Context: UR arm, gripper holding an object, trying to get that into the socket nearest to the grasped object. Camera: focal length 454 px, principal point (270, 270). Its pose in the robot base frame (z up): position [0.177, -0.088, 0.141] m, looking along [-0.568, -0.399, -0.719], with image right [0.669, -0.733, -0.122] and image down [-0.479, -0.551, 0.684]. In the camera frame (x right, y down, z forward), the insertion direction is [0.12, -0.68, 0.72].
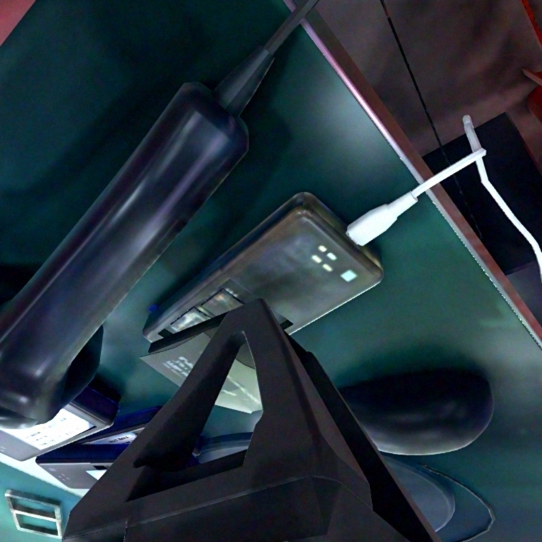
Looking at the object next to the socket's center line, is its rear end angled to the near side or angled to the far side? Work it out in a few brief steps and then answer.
If it were straight, the object would be seen about 54° from end-on
It's seen about 56° from end-on
Its rear end leans 56 - 54 = 2° to the far side, so its leading end points to the near side
Final answer: Far side
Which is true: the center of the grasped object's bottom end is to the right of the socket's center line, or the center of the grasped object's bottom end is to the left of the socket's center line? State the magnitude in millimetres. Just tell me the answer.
Right, 3.9 mm
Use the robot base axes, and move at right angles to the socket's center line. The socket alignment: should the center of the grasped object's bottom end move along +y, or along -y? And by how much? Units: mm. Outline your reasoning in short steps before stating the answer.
Move right ≈ -3.9 mm, along [0.50, -0.87, 0.00]
Move to the far side ≈ 19.7 mm, along [-0.87, -0.50, 0.00]
y: -3.9 × -0.87 + 19.7 × -0.5 = -6.5 mm
Final answer: -y, 6.5 mm
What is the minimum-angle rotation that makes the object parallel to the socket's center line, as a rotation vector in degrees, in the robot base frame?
[-1, 2, 0]
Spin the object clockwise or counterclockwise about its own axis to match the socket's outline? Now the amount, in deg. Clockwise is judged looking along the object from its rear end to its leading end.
Counterclockwise, 11°
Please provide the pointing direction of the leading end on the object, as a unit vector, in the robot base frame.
[0.03, 0.01, -1.00]
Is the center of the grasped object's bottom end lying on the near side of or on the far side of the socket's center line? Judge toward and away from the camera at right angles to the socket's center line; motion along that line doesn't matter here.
Near side
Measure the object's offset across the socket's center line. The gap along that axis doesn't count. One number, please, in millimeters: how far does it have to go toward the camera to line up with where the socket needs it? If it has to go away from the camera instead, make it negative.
-19.7 mm
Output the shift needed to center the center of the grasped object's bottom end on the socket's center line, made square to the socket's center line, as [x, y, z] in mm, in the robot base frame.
[-19.0, -6.5, 0.0]
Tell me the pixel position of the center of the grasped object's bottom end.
(227, 346)
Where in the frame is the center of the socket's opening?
(222, 329)
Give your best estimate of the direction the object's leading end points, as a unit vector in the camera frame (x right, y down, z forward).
[0.13, -0.70, 0.70]
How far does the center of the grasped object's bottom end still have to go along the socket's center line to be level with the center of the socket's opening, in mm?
23.0 mm
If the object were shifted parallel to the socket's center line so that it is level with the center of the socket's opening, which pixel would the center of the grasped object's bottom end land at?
(238, 303)
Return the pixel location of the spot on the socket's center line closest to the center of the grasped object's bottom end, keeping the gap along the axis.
(211, 371)
